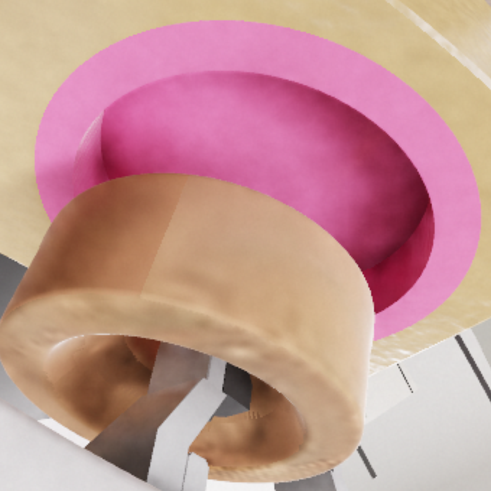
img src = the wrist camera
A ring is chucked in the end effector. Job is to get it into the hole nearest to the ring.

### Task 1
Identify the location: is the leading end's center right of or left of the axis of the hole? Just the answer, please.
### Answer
Left
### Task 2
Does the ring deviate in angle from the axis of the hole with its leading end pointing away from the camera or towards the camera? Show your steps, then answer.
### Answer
If it were straight, the ring would be seen about 58° from end-on
It's seen about 55° from end-on
Its tail end leans 58 - 55 = 3° towards the camera, so its leading end points away from the camera
So: Away
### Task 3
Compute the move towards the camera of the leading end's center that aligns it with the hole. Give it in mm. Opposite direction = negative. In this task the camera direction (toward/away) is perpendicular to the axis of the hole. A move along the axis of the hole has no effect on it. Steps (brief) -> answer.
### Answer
Leading end at (203, 303), hole at (245, 232)
Gap along the axis ≈ 12.9 mm
Pushed straight in, it lands at (216, 261)
Its miss has a component of 36.0 px away from the camera
Scale that way ≈ 2.61 px/mm
Offset = 36.0 / 2.61 = 13.8 mm
So: 13.8
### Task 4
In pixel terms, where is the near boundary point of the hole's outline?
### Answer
(294, 81)
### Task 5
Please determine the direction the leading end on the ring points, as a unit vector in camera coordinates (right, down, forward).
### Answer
[0.17, -0.76, 0.63]
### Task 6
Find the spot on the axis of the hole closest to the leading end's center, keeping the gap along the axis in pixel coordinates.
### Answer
(234, 276)
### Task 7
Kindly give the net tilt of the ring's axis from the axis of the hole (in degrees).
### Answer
3°
